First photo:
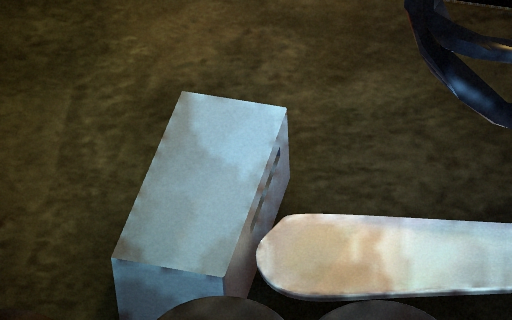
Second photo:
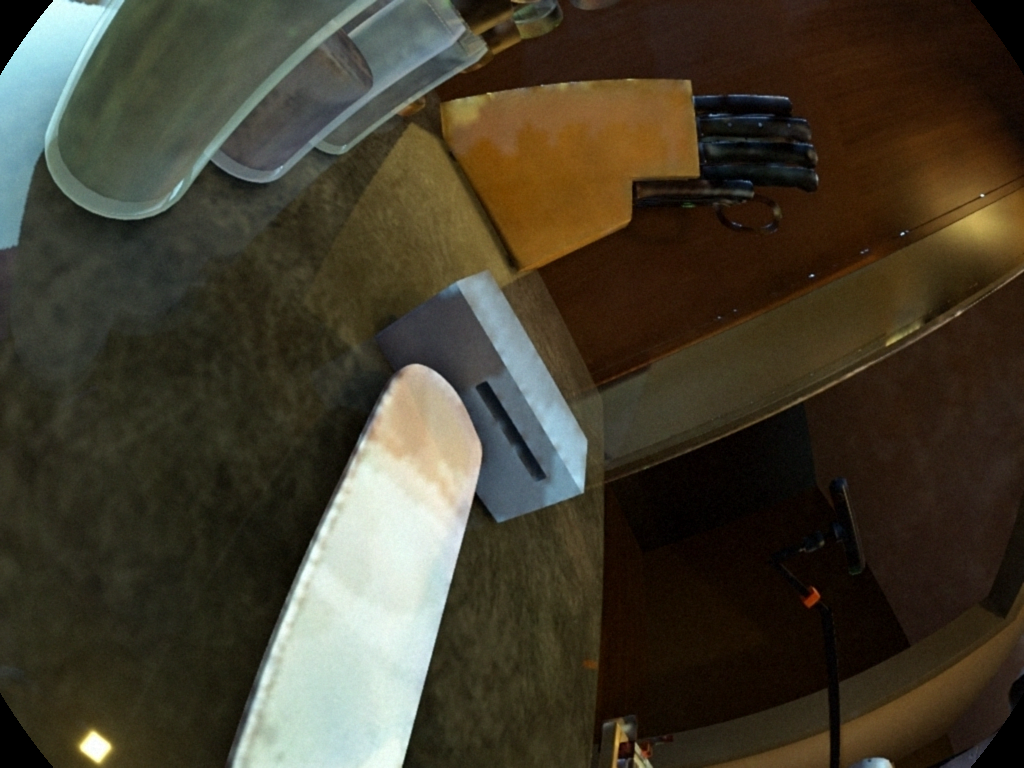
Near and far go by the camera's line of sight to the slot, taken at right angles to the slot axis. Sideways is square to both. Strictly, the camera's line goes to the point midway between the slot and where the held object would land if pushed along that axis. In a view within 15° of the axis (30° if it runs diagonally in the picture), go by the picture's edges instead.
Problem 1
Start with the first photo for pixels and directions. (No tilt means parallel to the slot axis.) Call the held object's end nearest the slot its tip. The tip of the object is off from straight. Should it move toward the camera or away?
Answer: away
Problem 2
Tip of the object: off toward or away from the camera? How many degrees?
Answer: Toward, 3°
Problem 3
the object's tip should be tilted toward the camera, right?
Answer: no
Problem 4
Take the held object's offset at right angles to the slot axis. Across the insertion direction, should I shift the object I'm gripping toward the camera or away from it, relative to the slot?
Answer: I should shift it away from the camera.
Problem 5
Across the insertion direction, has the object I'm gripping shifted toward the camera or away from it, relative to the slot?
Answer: It has shifted toward the camera.
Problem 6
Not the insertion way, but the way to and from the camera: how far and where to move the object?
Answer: 7.3 mm farther from the camera
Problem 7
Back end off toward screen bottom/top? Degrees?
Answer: Toward screen top, 9°
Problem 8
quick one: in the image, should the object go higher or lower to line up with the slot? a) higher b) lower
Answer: a
